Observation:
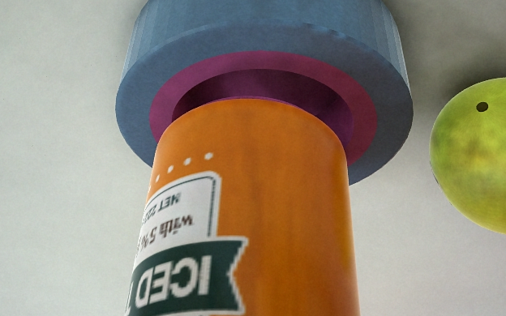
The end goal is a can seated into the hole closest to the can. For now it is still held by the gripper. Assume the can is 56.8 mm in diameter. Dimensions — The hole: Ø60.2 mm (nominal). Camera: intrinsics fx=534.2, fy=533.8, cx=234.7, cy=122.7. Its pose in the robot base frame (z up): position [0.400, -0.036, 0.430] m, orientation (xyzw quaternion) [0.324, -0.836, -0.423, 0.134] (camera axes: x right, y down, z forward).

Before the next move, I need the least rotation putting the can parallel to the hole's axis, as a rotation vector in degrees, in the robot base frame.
[-1, -2, 0]

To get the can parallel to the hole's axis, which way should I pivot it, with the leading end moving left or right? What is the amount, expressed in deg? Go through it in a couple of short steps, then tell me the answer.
Leading end at [251, 147]
30 mm back along its center line: [246, 235]
If it were straight, that would be at [247, 237]
The difference has a component of 1.0 px left
At about 3.66 px/mm, that's 1.0 / 3.66 = 0.3 mm
Its rear end leans asin(0.3 / 30) = 1° that way, so its leading end points right
Answer: left, 1 degree

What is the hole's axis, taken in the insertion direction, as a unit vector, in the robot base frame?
[0.00, 0.00, -1.00]

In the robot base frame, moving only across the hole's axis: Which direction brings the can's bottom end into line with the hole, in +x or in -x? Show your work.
Move right ≈ 3.2 mm, along [-0.75, -0.67, 0.00]
Move away from the camera ≈ 7.9 mm, along [-0.67, 0.75, 0.00]
x: 3.2 × -0.75 + 7.9 × -0.67 = -7.7 mm
Answer: -x

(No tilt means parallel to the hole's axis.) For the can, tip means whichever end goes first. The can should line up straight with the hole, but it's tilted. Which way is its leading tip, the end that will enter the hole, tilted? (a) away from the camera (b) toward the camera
a

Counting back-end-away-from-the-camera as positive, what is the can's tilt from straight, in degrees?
-2 degrees

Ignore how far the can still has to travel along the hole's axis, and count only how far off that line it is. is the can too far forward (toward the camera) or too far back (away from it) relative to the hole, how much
too far forward, 7.9 mm
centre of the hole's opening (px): [261, 130]
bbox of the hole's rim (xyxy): [171, 69, 353, 178]
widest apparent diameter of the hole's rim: 182 px
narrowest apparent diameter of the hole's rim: 109 px
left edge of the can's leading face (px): [172, 144]
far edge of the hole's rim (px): [259, 178]
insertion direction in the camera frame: [0.05, -0.79, 0.61]
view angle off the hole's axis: 53 degrees
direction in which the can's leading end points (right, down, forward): [0.06, -0.77, 0.64]
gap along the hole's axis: 12.5 mm
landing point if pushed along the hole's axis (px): [252, 116]
